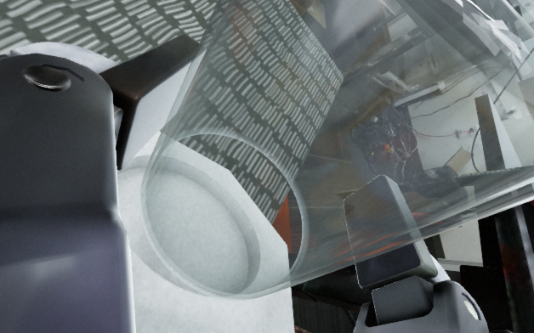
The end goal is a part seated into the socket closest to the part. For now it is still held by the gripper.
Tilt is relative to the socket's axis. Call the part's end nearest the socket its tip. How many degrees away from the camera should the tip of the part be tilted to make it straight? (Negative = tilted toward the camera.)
-27°
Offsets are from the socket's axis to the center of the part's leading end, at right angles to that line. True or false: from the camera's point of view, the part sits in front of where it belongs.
True
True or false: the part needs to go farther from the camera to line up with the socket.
True
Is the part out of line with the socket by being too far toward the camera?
Yes
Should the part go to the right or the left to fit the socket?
It should go to the left.
